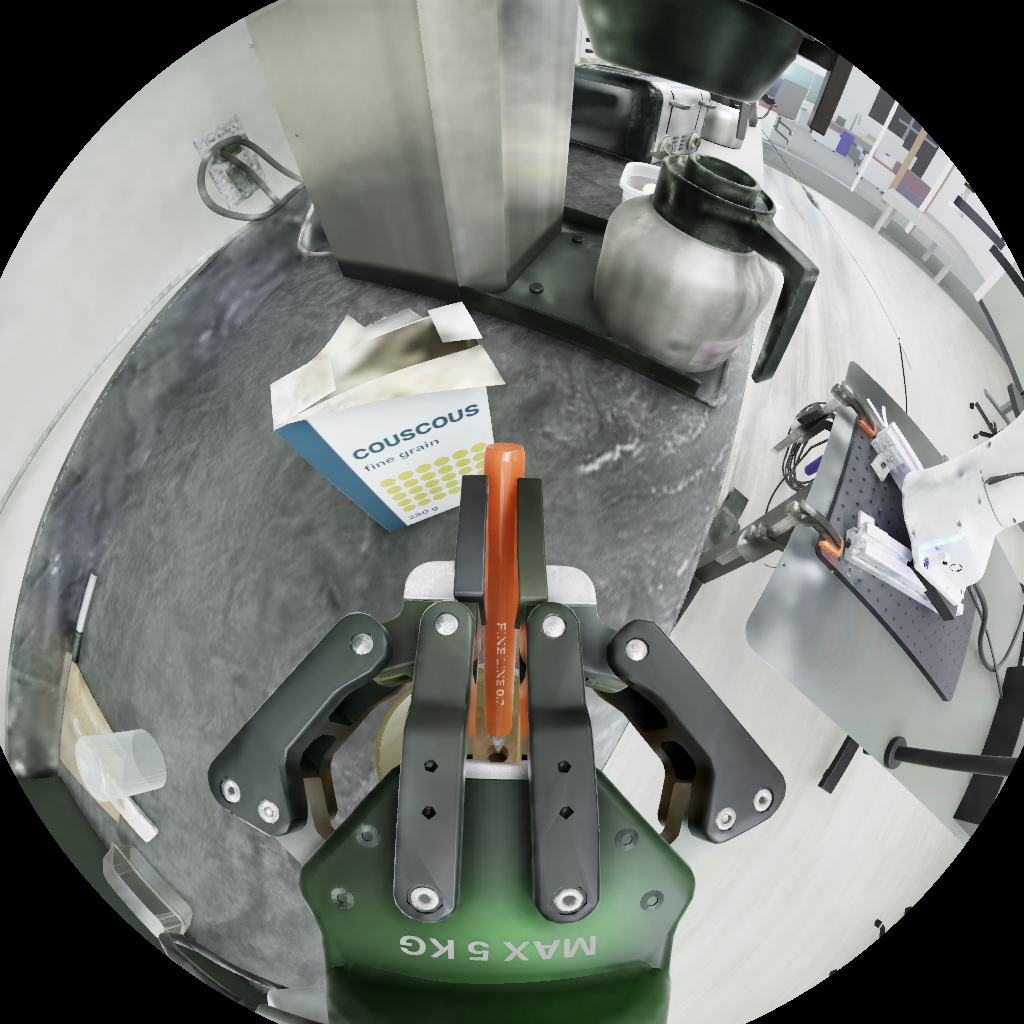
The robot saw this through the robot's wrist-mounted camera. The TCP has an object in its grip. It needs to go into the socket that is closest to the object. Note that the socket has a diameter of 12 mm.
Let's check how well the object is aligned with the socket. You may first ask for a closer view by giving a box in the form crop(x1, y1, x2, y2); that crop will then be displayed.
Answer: crop(440, 710, 540, 810)
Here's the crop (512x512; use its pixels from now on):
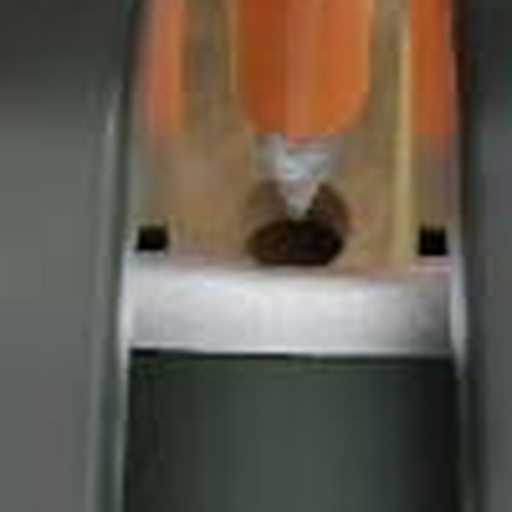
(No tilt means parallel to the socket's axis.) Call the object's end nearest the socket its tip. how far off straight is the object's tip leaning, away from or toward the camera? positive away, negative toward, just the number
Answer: -9°
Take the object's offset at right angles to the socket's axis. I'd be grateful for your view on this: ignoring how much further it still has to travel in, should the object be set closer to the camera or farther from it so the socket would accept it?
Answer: farther
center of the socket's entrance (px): (293, 223)
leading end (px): (297, 215)
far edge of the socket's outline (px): (293, 174)
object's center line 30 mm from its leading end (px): (299, 37)
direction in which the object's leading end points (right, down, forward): [-0.03, 0.93, 0.38]
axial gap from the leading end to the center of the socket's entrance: 15.0 mm
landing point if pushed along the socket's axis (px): (296, 269)
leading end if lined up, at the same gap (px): (293, 167)
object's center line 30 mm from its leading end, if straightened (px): (297, 82)
